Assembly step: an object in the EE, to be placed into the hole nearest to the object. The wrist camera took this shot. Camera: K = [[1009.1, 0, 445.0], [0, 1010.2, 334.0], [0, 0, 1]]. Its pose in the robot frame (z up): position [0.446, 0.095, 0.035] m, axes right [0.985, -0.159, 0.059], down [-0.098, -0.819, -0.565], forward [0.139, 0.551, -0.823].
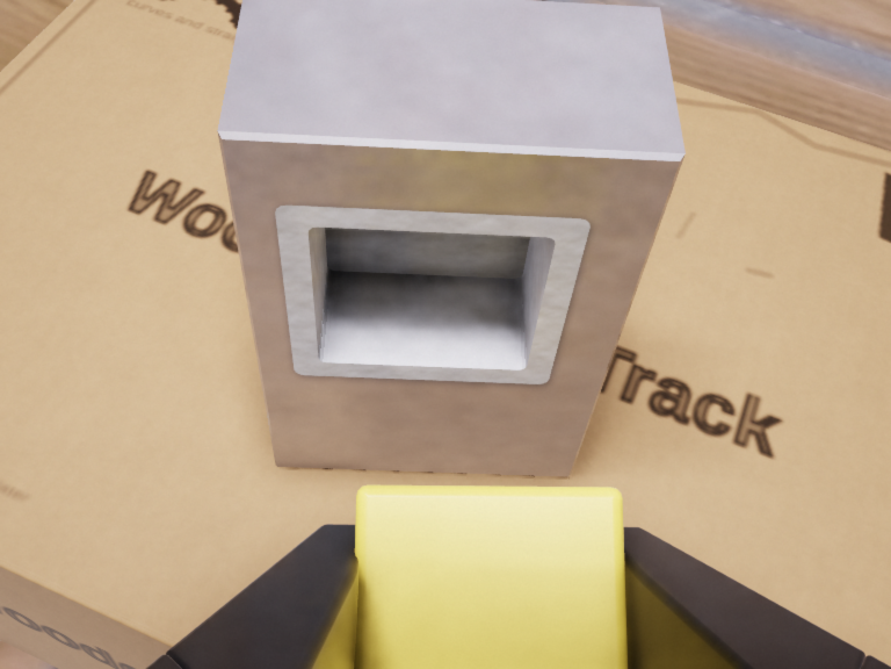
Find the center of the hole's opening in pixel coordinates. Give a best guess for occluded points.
(427, 305)

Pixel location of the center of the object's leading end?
(482, 494)

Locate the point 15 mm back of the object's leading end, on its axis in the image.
(482, 640)

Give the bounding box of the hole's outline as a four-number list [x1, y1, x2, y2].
[307, 226, 556, 370]

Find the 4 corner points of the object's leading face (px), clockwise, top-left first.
(355, 484), (624, 486), (582, 502), (369, 500)

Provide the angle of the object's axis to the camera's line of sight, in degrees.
86 deg

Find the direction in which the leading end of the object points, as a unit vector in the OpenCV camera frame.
[0.01, -0.98, 0.22]

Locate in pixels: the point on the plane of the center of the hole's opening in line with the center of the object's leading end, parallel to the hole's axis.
(479, 306)

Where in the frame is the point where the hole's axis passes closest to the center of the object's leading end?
(423, 493)

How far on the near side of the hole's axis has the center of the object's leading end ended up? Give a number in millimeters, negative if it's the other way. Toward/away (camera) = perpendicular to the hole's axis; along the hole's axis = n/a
-0.2

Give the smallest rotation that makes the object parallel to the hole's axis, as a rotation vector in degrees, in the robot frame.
[-21, 4, -1]

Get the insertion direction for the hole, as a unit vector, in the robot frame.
[0.17, 0.99, 0.00]

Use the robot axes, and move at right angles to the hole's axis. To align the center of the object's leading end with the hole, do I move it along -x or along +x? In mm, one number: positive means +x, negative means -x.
-6.2

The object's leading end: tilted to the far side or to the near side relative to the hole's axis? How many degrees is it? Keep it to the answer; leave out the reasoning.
Near side, 22 deg

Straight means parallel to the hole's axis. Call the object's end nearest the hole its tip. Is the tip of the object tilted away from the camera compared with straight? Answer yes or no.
no

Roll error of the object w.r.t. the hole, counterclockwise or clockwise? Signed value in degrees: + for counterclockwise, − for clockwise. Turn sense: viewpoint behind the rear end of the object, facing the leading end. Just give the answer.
2

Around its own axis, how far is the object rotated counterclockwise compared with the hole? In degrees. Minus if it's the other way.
2

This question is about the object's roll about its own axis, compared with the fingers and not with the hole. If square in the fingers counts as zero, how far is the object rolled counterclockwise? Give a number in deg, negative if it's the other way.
2

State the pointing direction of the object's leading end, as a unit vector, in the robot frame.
[0.13, 0.92, 0.37]

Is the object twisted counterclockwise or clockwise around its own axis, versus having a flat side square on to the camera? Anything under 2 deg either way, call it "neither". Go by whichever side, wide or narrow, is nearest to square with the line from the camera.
Clockwise
